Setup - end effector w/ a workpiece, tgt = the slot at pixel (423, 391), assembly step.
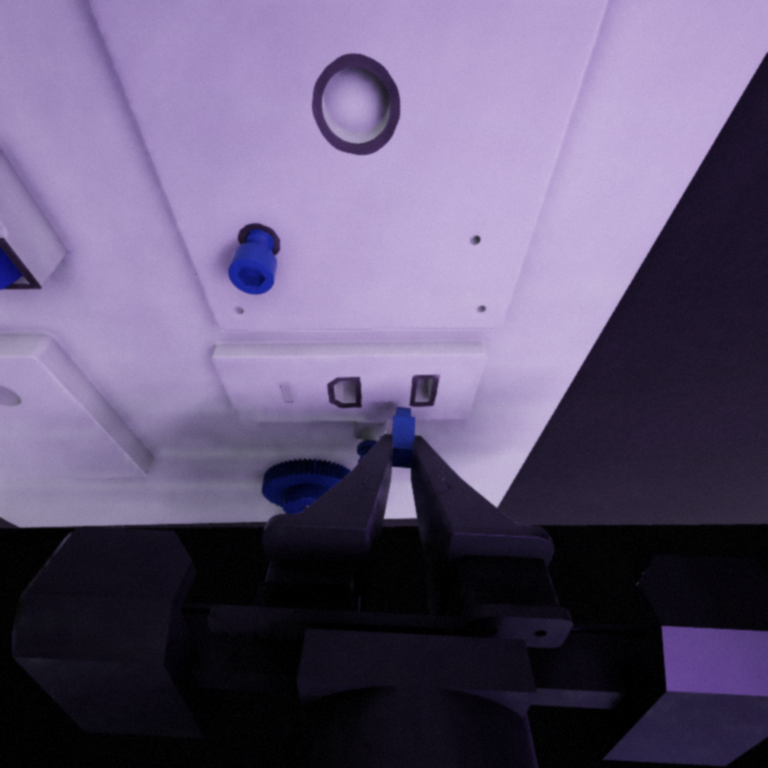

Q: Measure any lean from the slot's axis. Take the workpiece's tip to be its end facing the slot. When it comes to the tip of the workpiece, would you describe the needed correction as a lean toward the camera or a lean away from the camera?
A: Toward

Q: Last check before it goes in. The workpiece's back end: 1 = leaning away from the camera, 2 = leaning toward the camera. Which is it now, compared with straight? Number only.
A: 2

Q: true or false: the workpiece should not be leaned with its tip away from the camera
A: true

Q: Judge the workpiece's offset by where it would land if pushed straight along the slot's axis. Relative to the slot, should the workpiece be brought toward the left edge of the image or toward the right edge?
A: It should be brought toward the right edge.

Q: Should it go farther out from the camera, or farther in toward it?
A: Farther in toward the camera, 9.3 mm.
